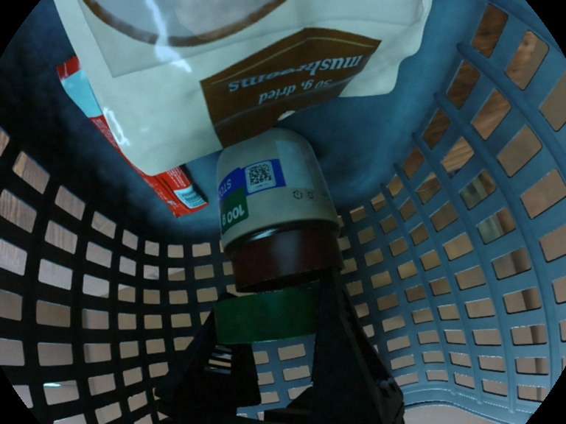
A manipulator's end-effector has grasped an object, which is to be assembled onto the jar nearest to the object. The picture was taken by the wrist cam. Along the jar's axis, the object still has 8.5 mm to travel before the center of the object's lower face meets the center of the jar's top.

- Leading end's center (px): [275, 302]
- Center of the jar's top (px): [291, 282]
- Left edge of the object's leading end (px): [216, 307]
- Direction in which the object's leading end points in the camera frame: [-0.14, -0.85, 0.51]
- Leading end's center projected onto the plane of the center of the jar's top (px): [272, 287]

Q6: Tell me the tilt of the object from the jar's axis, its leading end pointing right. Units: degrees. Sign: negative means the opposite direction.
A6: 4

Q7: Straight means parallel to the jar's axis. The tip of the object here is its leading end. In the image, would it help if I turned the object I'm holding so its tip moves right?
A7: No

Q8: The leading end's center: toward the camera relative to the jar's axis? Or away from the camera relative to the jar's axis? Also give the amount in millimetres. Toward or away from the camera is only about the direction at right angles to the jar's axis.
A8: Hard to tell from this view: probably between 0.0 mm and 18.0 mm away. I'd look again from closer, or from another side.

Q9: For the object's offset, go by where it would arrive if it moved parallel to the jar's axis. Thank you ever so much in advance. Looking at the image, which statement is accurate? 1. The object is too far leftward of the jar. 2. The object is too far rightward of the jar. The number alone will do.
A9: 1

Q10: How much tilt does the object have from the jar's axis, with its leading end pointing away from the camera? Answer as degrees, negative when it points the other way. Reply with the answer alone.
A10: 6
